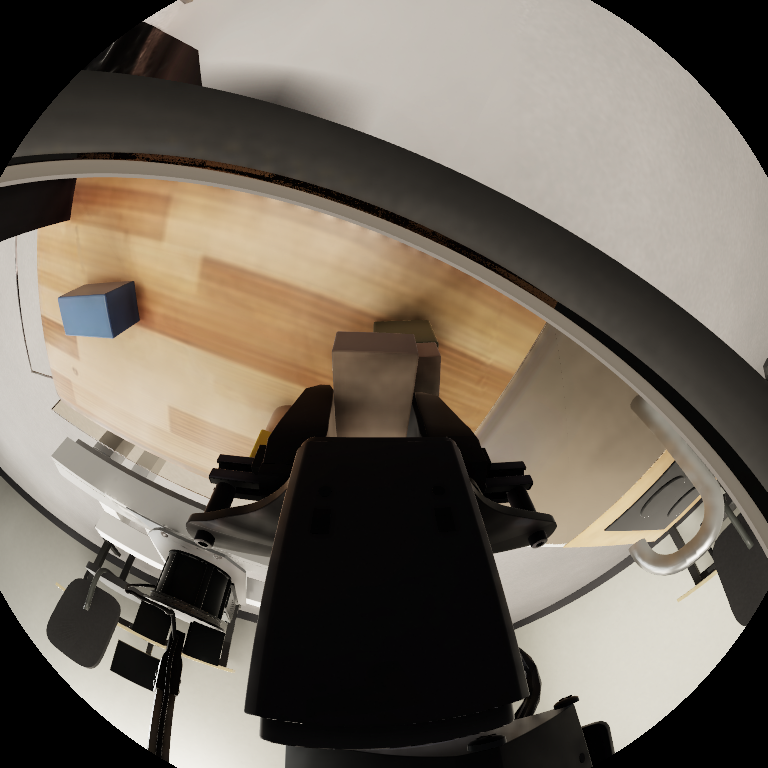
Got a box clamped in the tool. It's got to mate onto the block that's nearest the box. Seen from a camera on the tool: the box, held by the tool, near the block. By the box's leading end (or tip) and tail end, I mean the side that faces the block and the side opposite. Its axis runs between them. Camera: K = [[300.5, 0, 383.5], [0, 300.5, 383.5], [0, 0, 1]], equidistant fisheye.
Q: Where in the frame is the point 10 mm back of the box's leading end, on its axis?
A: [372, 411]
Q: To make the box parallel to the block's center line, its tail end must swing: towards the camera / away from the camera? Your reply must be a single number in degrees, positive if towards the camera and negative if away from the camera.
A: 5
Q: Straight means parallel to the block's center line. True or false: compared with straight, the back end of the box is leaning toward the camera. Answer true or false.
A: false
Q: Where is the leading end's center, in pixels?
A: [372, 395]
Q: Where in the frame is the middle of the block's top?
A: [406, 388]
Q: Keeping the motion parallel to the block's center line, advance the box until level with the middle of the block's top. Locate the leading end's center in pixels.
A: [372, 391]
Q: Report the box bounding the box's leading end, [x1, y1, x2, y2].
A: [336, 330, 414, 444]
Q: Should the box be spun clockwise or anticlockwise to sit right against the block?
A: anticlockwise
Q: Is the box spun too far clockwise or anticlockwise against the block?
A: clockwise
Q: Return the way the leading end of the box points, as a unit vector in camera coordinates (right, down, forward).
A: [-0.03, -0.59, 0.80]
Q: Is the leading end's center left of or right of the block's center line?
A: left
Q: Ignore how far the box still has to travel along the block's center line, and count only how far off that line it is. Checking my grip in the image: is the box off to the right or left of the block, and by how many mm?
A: Left, 14.5 mm
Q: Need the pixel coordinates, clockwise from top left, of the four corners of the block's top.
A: [369, 359], [442, 355], [438, 414], [374, 417]
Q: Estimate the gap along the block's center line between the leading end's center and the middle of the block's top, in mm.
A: 3.6
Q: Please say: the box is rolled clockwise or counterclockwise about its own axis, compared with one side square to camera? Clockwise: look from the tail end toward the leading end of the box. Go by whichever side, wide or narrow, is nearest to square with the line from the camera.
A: clockwise
